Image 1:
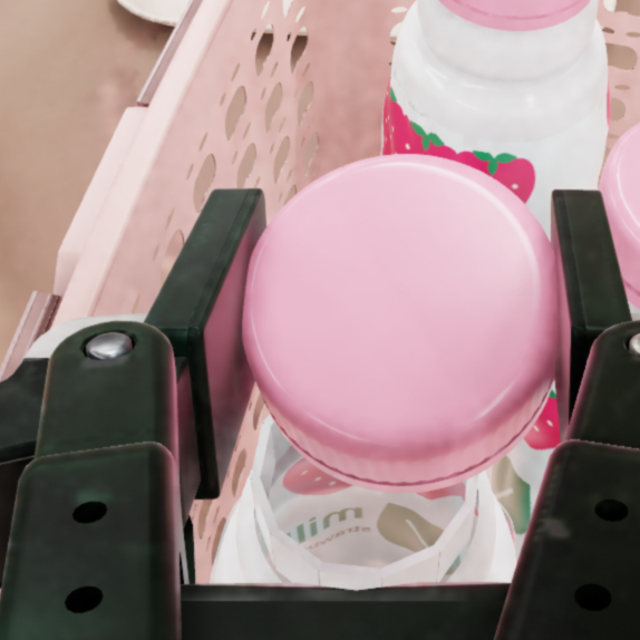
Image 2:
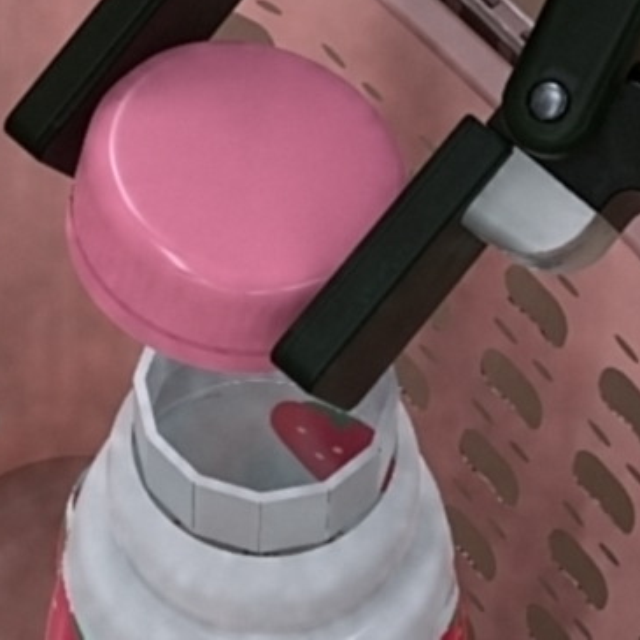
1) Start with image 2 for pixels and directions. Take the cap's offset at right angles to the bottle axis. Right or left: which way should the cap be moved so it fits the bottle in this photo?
right
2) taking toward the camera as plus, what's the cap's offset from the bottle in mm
-1.6 mm
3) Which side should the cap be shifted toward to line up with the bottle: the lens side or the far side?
the lens side
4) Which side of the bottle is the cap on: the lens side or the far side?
the far side
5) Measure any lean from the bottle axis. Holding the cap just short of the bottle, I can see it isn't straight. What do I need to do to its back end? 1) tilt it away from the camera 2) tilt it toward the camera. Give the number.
2
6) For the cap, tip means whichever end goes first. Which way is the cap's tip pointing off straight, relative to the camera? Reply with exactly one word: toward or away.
toward
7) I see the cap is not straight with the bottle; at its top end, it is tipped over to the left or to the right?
It is tipped to the right.
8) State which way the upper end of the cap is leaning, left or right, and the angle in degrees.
Right, 9 degrees
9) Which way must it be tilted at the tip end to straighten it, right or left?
right
